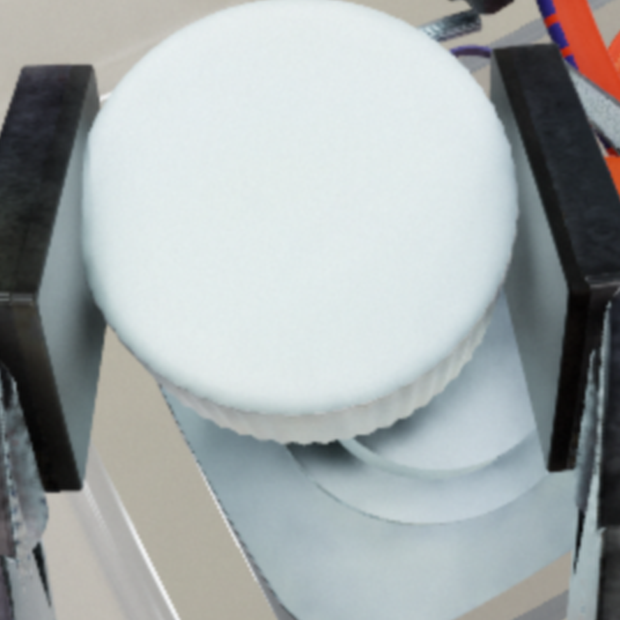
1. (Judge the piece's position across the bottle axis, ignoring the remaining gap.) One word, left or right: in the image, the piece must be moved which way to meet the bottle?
right
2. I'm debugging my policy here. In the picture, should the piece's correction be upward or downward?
Downward
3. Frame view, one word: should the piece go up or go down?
down
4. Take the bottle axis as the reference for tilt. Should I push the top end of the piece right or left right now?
Right
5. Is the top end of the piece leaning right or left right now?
Left
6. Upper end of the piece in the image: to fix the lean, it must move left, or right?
right
